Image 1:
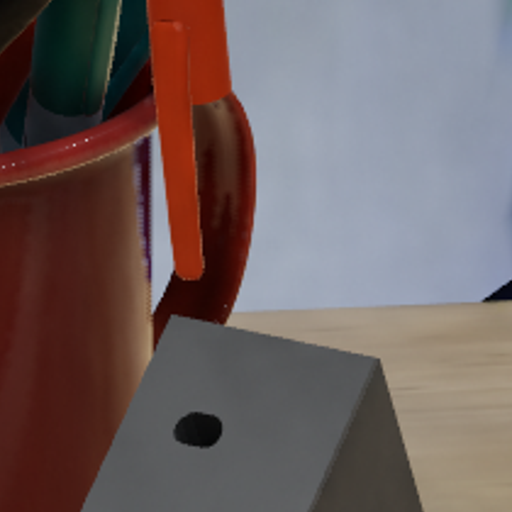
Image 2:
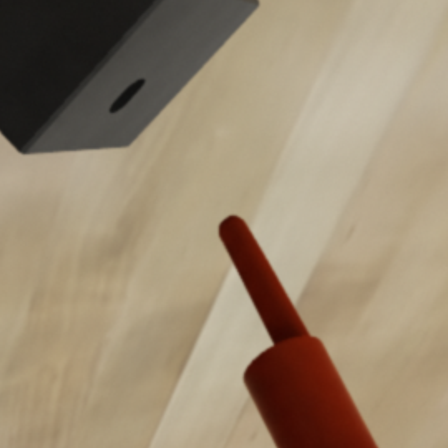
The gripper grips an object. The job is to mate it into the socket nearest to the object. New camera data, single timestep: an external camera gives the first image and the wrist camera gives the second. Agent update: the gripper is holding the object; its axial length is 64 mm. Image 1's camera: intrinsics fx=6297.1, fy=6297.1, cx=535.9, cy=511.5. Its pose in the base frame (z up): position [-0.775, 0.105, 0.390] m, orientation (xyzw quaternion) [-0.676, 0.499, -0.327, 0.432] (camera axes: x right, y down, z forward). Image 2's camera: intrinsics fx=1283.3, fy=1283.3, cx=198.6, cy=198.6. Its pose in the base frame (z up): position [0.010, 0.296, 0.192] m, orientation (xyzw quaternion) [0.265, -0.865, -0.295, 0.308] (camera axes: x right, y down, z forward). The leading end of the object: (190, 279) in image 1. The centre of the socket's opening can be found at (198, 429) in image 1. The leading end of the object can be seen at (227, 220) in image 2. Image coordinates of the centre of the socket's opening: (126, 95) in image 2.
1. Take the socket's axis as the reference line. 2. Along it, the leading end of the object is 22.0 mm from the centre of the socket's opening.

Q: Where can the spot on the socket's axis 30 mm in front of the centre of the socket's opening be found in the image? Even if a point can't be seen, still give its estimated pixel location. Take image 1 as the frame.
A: (152, 288)

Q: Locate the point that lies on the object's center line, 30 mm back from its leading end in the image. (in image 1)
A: (169, 53)

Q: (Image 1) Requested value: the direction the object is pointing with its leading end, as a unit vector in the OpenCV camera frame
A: [0.06, 0.89, 0.44]

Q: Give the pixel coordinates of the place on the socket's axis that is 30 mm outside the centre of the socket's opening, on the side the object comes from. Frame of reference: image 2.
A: (286, 263)

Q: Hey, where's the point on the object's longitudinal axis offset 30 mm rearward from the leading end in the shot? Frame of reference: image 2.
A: (336, 425)

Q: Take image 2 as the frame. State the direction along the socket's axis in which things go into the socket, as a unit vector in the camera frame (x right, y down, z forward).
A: [-0.68, -0.72, 0.17]

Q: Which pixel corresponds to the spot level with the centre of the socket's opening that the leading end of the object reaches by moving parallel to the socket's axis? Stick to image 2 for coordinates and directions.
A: (106, 93)

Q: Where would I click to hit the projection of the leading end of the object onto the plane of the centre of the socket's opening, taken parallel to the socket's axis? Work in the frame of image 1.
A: (223, 382)

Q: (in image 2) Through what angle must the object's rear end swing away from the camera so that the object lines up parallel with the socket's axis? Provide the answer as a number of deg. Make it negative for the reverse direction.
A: +27

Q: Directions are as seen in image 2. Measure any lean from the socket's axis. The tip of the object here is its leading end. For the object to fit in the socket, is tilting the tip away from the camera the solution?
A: No

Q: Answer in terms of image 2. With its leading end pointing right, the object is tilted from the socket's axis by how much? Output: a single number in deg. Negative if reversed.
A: +13

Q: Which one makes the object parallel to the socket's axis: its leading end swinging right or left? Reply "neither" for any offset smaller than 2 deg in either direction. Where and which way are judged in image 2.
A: left

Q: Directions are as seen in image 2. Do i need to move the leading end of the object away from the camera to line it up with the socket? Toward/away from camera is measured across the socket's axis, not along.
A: yes

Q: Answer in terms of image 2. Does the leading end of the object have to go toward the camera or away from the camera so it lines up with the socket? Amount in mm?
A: away, 7 mm

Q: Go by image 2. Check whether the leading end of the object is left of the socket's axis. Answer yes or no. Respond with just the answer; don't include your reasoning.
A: yes

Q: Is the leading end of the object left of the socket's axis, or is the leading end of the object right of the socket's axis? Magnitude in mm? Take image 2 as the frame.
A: left, 2 mm

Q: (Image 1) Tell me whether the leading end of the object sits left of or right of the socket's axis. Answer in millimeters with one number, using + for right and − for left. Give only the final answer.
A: +5

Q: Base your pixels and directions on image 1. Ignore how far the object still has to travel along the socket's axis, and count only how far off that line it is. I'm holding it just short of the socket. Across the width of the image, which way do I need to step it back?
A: To the left.
